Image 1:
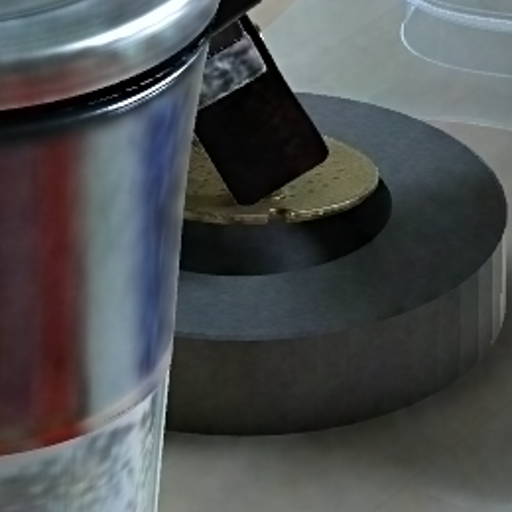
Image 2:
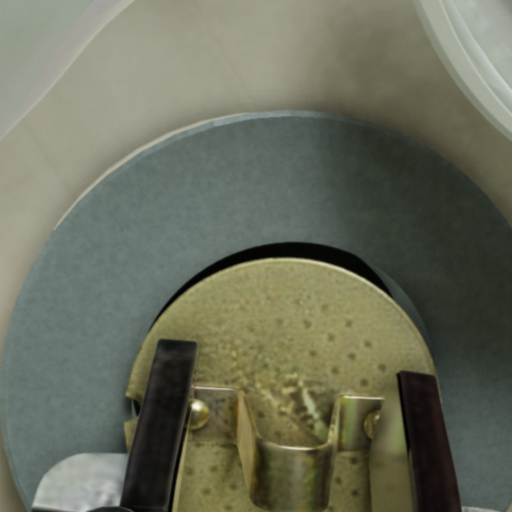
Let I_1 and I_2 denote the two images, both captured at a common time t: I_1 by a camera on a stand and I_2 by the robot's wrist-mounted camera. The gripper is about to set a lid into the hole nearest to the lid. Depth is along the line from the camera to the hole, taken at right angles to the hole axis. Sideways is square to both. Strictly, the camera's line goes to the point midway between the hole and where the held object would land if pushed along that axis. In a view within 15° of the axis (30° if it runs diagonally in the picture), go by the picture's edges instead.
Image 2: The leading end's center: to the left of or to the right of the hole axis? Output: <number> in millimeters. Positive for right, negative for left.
-2.6
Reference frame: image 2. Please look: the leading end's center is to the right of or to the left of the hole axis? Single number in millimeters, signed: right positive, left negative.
-2.6
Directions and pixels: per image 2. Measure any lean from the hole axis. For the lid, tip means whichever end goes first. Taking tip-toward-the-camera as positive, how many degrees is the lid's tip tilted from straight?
-9 degrees
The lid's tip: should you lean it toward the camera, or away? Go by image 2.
toward
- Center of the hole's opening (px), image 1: (247,204)
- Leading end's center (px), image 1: (236,178)
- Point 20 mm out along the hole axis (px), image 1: (245,119)
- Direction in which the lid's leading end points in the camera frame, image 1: [-0.04, 0.94, 0.33]
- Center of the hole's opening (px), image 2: (289,397)
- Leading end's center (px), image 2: (284,415)
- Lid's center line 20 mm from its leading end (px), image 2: (293,444)
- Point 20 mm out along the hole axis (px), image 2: (312,435)
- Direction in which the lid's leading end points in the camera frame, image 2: [-0.03, -0.09, 1.00]
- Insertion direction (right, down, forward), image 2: [-0.16, -0.20, 0.97]
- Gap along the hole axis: 5.6 mm
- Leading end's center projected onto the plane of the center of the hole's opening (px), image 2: (278,406)
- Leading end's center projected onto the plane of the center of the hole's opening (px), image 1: (236,202)
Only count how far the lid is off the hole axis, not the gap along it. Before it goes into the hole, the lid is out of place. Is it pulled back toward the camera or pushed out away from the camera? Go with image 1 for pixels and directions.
Pushed out
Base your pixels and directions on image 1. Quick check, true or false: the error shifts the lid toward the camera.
False
